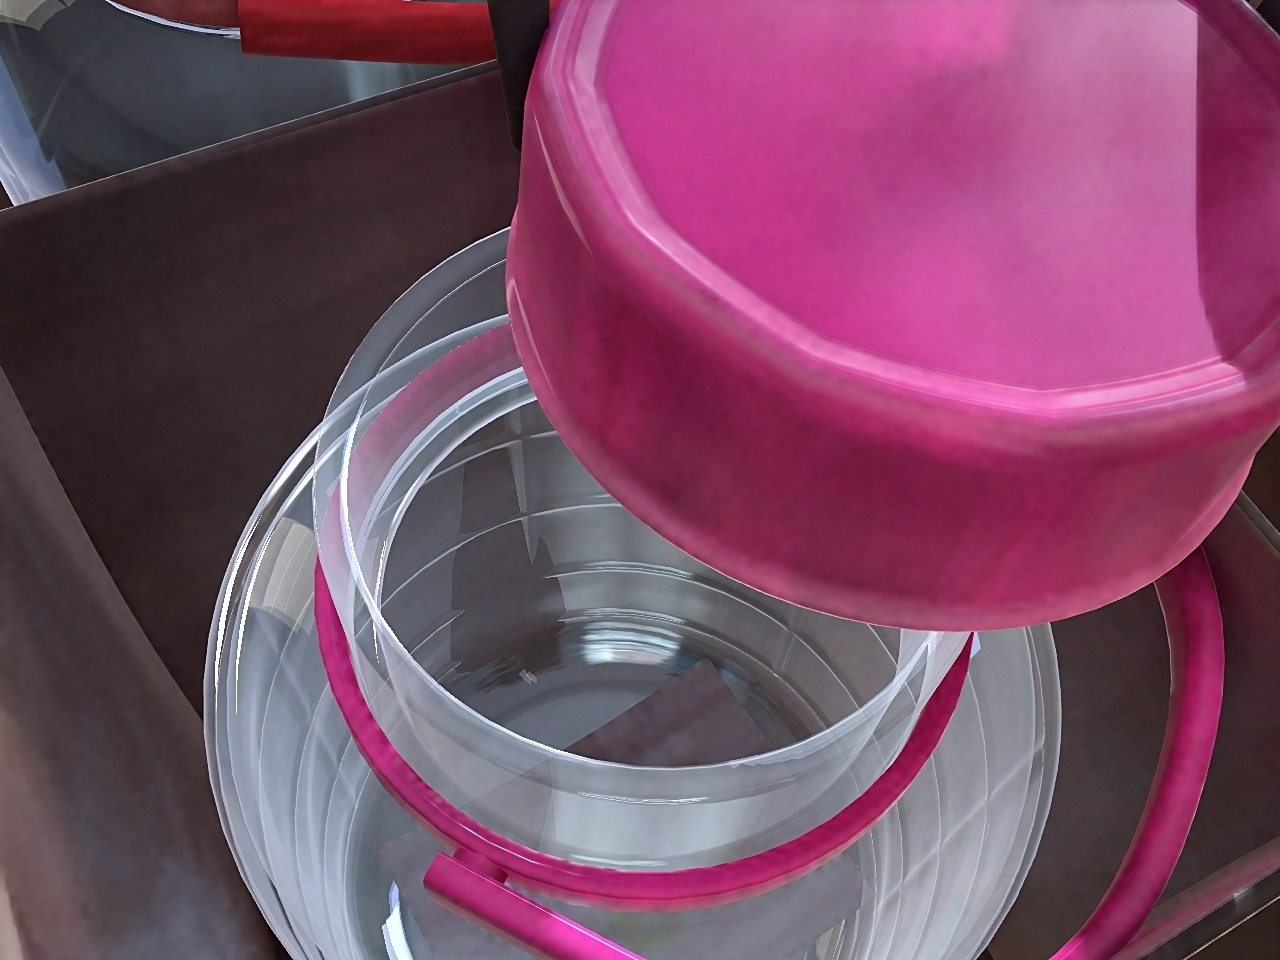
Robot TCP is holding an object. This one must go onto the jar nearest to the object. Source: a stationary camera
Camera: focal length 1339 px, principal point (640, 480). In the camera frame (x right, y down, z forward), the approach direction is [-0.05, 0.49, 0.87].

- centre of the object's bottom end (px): (884, 298)
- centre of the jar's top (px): (659, 462)
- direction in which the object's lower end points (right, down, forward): [-0.12, 0.56, 0.82]
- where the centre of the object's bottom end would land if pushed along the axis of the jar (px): (869, 343)
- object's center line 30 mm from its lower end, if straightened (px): (933, 154)
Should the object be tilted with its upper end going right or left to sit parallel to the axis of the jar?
left
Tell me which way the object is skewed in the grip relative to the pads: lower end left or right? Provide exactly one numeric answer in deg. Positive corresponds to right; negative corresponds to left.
0
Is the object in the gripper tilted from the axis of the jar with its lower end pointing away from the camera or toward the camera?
toward
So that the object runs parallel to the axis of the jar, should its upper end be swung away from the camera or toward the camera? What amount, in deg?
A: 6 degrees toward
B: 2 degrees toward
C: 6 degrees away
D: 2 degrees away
A
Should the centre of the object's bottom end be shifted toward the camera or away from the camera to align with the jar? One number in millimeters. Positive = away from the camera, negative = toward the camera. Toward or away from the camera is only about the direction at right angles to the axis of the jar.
-28.9
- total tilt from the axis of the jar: 7 degrees
